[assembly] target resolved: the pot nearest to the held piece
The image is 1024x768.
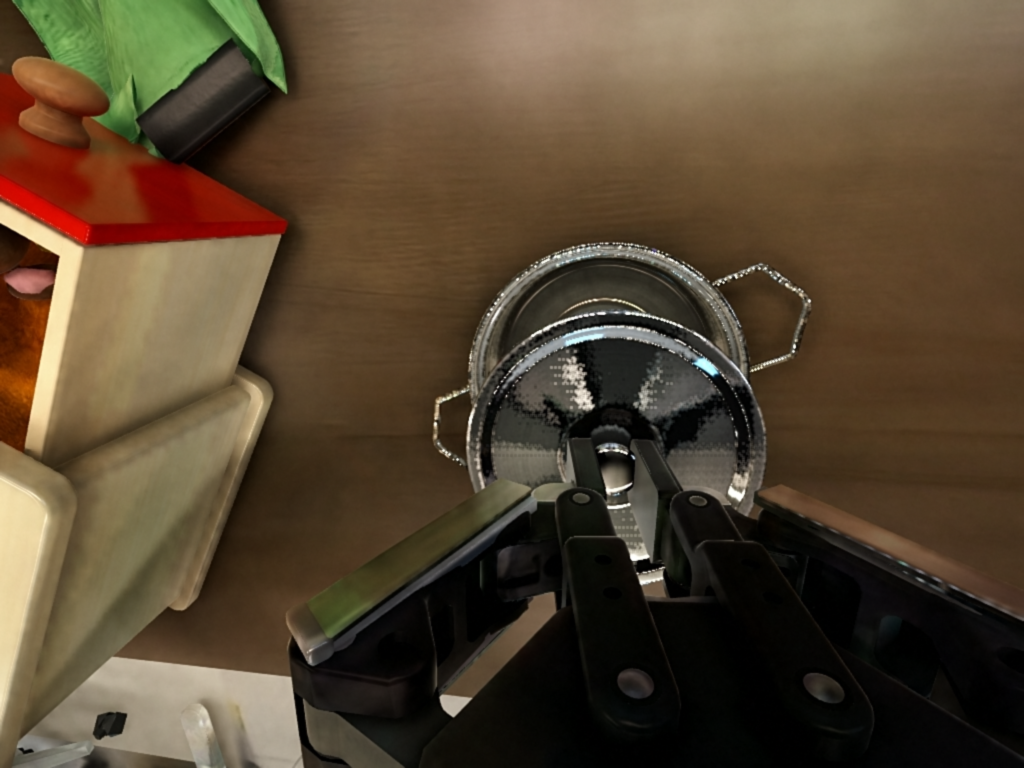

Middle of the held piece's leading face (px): (610,455)
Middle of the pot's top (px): (603,385)
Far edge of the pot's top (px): (605,508)
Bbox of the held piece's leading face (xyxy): [468, 310, 765, 582]
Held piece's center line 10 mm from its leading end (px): (611,468)
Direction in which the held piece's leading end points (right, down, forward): [0.14, -0.26, 0.95]
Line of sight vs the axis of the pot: 18°
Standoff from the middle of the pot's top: 19 mm
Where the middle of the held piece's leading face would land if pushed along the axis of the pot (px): (609,433)
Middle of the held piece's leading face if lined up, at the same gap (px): (603,403)
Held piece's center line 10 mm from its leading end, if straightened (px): (610,469)
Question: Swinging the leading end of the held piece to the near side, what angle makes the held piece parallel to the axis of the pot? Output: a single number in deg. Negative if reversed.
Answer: 2
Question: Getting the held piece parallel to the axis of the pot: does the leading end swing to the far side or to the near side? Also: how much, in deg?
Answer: 2° to the near side
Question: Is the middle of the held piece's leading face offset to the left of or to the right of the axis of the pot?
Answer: Right
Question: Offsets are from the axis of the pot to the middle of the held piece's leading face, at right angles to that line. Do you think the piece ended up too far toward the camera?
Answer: No
